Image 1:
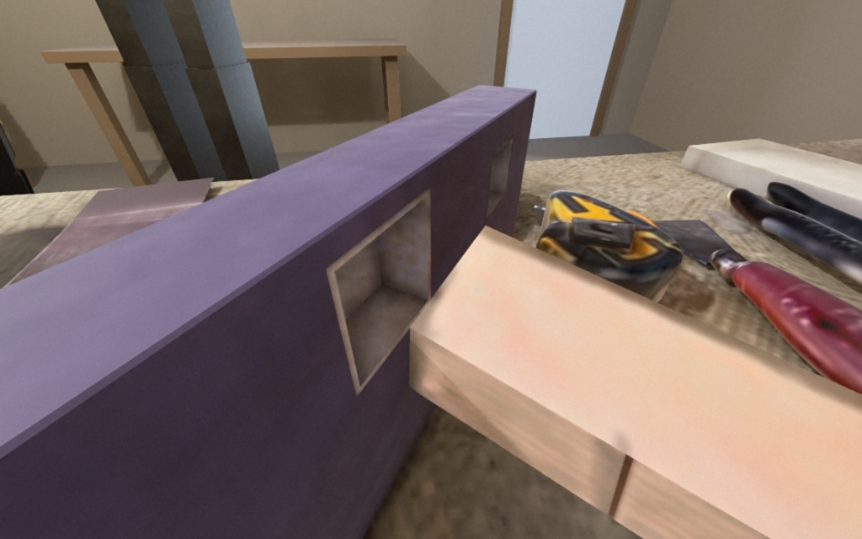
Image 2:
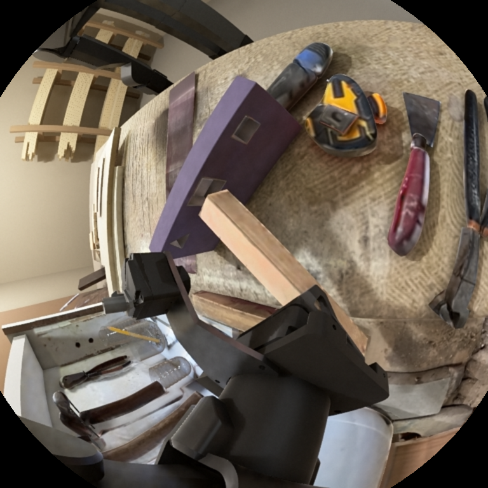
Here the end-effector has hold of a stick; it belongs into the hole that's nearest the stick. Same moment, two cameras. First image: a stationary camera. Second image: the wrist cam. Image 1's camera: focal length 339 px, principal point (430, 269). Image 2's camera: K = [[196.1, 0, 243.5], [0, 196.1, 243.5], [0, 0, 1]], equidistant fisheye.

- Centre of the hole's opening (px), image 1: (394, 289)
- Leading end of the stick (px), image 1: (445, 310)
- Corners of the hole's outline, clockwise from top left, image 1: (334, 271), (427, 196), (428, 299), (360, 386)
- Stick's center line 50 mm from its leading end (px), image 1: (718, 459)
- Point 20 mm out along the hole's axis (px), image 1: (479, 320)
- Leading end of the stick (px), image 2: (212, 202)
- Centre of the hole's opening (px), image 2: (207, 192)
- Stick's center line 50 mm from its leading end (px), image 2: (248, 239)
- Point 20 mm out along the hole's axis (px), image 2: (217, 205)
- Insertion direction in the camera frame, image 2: [-0.60, -0.73, 0.33]
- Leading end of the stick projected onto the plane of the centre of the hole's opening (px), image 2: (205, 193)
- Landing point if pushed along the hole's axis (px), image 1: (390, 290)

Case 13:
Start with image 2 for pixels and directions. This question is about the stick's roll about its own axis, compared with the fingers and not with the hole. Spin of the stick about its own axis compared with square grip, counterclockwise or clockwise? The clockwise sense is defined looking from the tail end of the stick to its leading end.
Counterclockwise

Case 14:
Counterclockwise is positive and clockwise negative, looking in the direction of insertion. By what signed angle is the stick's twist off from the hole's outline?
+11.2°

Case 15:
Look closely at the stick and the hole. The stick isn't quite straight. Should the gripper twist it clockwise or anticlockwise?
clockwise

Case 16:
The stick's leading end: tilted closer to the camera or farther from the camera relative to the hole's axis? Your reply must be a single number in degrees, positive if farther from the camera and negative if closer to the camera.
-10.2

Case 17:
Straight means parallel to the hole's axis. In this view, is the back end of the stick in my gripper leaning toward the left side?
No
